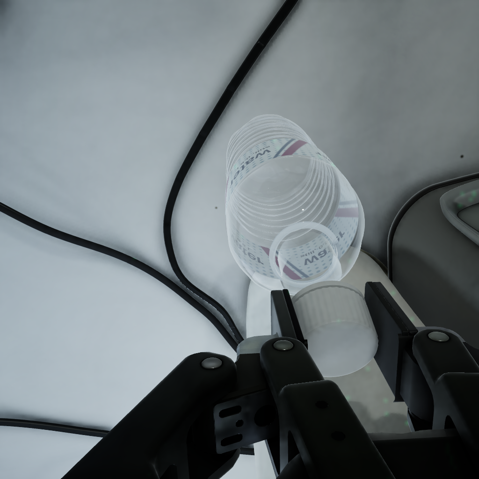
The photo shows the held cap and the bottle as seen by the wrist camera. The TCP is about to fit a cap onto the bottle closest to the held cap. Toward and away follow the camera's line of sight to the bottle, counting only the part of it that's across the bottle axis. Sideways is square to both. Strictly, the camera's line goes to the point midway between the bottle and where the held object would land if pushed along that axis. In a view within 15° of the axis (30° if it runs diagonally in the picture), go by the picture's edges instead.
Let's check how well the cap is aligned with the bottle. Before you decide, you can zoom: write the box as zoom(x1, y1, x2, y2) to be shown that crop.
zoom(250, 210, 400, 360)
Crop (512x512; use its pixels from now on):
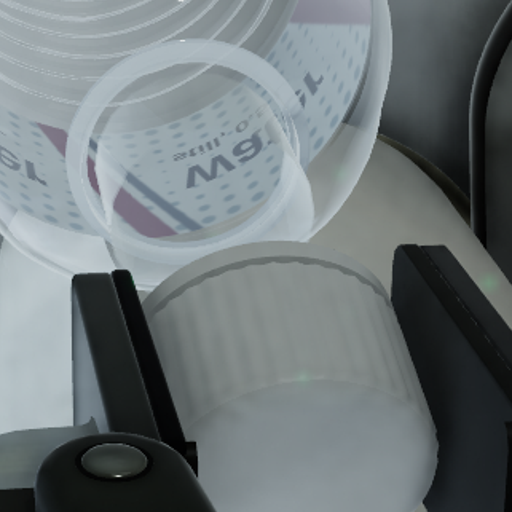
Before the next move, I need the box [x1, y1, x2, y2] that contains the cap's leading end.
[123, 240, 393, 436]
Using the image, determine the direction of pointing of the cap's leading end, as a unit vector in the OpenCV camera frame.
[-0.05, -0.59, 0.80]
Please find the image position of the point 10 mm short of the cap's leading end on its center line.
[278, 417]
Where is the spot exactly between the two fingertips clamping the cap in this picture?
[256, 351]
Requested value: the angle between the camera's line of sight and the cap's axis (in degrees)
46
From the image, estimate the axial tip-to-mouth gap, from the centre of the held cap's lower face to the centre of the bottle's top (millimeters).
15
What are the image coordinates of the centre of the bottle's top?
[211, 221]
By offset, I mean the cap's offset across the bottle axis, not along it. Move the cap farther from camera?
No
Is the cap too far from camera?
Yes
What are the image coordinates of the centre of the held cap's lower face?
[258, 343]
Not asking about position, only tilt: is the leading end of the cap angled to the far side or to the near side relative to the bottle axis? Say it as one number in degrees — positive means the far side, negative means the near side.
-13
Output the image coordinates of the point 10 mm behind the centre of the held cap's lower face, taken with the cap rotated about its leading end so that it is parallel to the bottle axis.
[278, 397]
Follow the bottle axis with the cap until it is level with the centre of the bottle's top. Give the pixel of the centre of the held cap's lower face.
[232, 271]
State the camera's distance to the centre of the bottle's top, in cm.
18.2 cm
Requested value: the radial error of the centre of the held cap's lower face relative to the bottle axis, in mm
7
